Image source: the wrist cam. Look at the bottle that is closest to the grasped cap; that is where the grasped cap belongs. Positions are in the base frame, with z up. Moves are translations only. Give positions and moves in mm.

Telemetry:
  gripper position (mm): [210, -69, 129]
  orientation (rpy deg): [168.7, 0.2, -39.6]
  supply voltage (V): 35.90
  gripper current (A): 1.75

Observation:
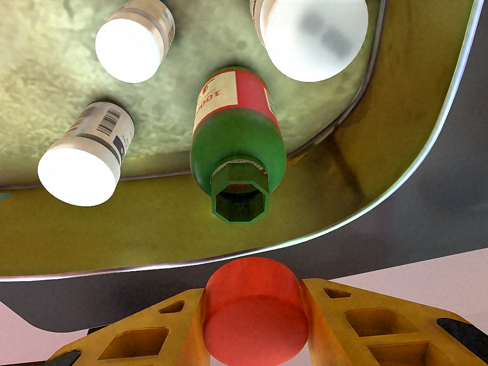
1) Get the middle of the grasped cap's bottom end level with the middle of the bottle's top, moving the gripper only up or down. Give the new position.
[210, -69, 95]

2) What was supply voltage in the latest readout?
35.90 V

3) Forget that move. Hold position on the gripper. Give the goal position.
[210, -69, 129]
